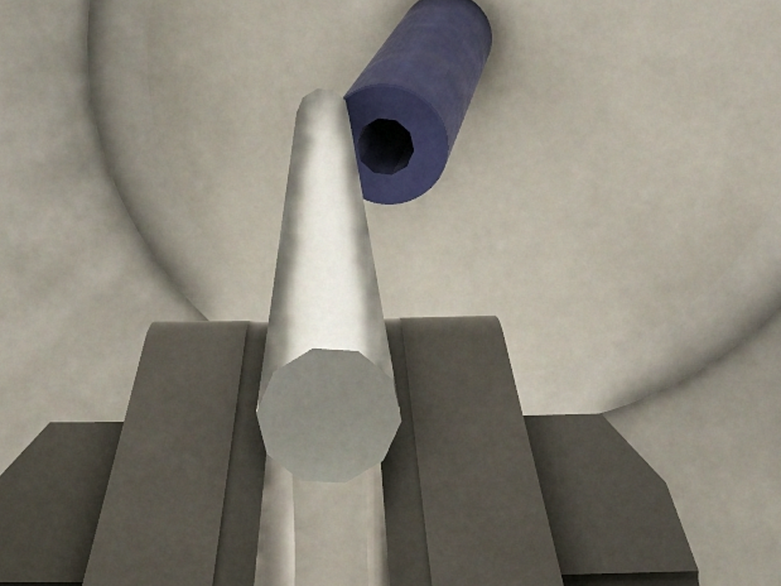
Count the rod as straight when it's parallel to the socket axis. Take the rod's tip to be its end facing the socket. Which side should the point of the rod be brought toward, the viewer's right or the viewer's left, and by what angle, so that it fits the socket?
The viewer's right, 13°
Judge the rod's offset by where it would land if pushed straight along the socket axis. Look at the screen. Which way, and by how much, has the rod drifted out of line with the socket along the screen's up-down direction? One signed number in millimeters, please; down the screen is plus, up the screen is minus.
-4.2 mm
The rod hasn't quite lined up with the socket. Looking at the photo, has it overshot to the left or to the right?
It has overshot to the left.
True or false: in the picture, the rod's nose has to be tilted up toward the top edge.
True
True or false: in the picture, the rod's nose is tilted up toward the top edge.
False
